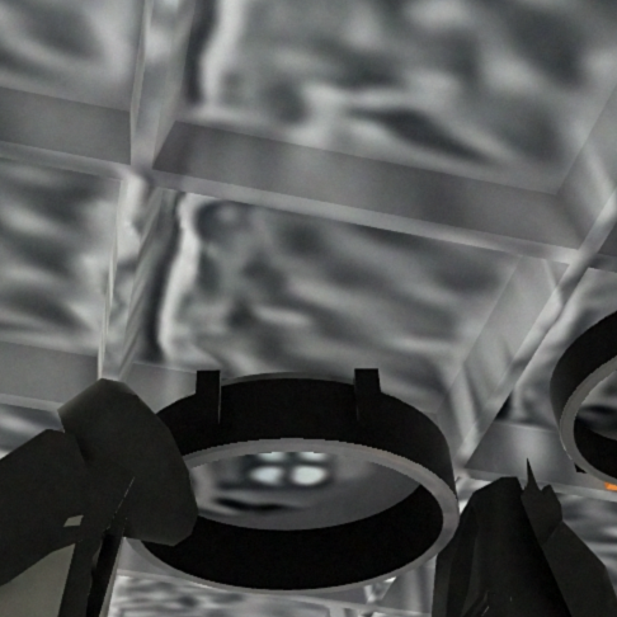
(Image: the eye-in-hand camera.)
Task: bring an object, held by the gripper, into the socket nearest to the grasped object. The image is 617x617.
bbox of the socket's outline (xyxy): [112, 184, 571, 465]
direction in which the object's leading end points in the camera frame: [0.00, -0.71, 0.71]
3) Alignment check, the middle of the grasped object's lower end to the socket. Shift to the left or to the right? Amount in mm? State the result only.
5 mm right
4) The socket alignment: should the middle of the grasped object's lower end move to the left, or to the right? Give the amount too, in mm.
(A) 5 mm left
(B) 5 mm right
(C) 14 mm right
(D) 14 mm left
B
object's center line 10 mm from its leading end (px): [288, 515]
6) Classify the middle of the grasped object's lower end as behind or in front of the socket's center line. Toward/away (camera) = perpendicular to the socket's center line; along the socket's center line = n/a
in front
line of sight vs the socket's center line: 48 degrees
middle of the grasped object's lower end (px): [286, 451]
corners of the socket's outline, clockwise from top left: [148, 184], [571, 263], [449, 465], [112, 410]
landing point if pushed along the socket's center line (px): [288, 331]
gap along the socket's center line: 24 mm
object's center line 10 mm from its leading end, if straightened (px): [285, 512]
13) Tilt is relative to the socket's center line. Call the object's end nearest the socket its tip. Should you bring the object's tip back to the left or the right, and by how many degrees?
The right, 2°
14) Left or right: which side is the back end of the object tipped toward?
Right
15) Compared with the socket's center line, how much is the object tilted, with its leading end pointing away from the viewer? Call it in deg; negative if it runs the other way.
-6
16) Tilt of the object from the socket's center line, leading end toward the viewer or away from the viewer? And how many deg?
6 degrees toward
